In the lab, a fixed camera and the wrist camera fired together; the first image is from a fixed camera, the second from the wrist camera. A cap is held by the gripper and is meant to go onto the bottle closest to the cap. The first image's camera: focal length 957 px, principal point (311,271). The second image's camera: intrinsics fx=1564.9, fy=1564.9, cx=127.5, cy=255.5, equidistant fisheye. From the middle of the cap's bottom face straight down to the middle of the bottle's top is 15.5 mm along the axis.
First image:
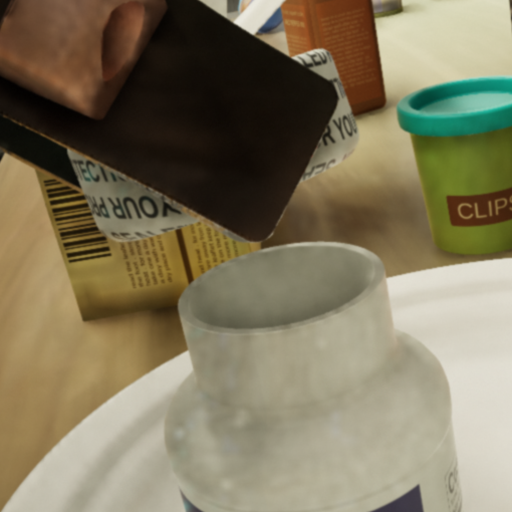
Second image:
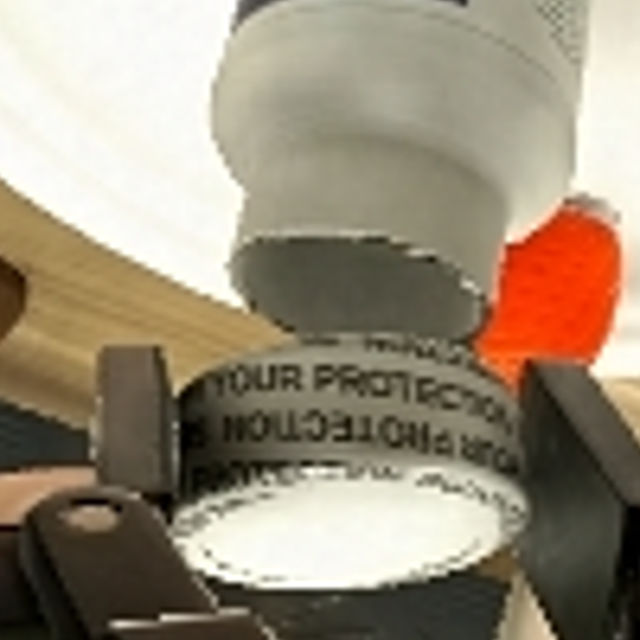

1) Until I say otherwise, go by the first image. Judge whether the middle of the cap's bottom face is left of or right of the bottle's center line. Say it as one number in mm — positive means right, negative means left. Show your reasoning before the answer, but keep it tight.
Leading end at (235,195), bottle at (280,283)
Gap along the axis ≈ 15.5 mm
Pushed straight on, it lands at (256,291)
Its miss has a component of 25.0 px left
Scale that way ≈ 6.6 px/mm
Offset = 25.0 / 6.6 = 3.8 mm
Answer: -3.8

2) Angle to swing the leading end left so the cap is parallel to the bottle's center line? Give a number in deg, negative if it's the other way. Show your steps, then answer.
Leading end at (235,195)
10 mm back along its center line: (210,129)
If it were straight, that would be at (221,128)
The difference has a component of 11.0 px left
At about 7.07 px/mm, that's 11.0 / 7.07 = 1.6 mm
Its back end leans asin(1.6 / 10) = 9° that way, so its leading end points right
Answer: +9

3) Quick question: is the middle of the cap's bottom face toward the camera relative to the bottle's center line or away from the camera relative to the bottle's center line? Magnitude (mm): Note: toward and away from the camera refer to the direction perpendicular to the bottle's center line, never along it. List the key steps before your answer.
The first image: leading end at (235,195), bottle at (280,283)
The second image: leading end at (338,407), bottle at (358,298)
Let g be the gap along the axis, d the offset away from the first image's camera, and s the offset to the right in the first image
s ≈ -3.8 mm
In the first image it looks 13.7 mm out along the axis: 0.92 g + 0.4 d + 0.01 s = 13.7
In the second image it looks 0.4 mm across the axis (right is positive): 0.91 d - 0.41 s = 0.4
Solving: g = 15.5 mm, d = -1.3 mm
Answer: Toward, 1.3 mm

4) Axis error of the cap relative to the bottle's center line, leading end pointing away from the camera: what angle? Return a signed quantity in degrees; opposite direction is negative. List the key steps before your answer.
If it were straight, the cap would be seen about 72° from end-on
It's seen about 85° from end-on
Its back end leans 85 - 72 = 13° away from the camera, so its leading end points toward the camera
Answer: -13
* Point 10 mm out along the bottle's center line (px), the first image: (267,222)
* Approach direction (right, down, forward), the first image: [0.17, 0.90, 0.39]
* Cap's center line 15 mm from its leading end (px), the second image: (346,534)
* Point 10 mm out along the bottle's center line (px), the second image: (341,375)
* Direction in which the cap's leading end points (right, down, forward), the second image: [0.00, -0.87, 0.50]
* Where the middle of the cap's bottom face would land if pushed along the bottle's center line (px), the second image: (364,284)

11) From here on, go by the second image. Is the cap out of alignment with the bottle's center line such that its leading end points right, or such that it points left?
Left

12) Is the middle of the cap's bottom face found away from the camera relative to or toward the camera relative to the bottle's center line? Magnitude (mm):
Toward, 4.0 mm

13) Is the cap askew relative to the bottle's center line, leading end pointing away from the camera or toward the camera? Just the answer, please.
Away

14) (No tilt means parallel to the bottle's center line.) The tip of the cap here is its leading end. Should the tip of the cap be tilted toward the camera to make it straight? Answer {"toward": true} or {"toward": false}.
{"toward": true}
